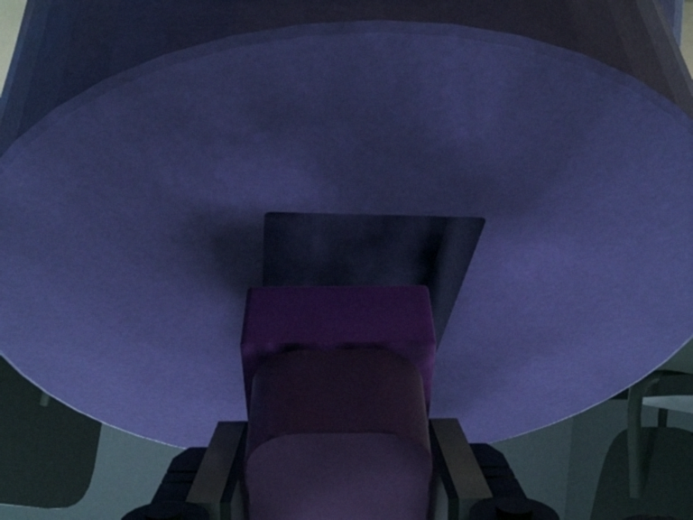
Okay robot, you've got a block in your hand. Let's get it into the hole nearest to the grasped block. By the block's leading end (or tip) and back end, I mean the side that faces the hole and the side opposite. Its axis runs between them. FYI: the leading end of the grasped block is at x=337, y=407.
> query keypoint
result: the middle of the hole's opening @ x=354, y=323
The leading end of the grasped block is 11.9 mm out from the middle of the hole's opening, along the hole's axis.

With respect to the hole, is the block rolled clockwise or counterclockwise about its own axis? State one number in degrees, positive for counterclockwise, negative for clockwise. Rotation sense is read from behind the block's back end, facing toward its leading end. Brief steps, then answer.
Across its leading end, its midline runs from x=257, y=407 to x=417, y=406
Matched to the hole, that would run from x=257, y=402 to x=417, y=411
So it's rolled about 5° counterclockwise
=> 5
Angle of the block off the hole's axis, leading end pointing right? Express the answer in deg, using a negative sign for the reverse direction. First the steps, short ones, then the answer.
Leading end at x=337, y=407
20 mm back along its center line: x=338, y=491
If it were straight, that would be at x=341, y=506
The difference has a component of 2.2 px left
At about 5.53 px/mm, that's 2.2 / 5.53 = 0.4 mm
Its back end leans asin(0.4 / 20) = 1° that way, so its leading end points right
=> 1
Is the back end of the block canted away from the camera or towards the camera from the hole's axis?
Towards
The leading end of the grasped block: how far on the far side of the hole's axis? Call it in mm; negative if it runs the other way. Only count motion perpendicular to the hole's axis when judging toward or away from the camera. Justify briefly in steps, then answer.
Leading end at x=337, y=407, hole at x=354, y=323
Gap along the axis ≈ 11.9 mm
Pushed straight in, it lands at x=335, y=354
Its miss has a component of 29.4 px away from the camera
Scale that way ≈ 2.54 px/mm
Offset = 29.4 / 2.54 = 11.6 mm
=> 11.6
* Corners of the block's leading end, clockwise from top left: x=246, y=284, x=428, y=283, x=409, y=503, x=265, y=504
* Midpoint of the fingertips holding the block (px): x=338, y=482
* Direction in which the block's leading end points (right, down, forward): [-0.01, -0.61, 0.79]
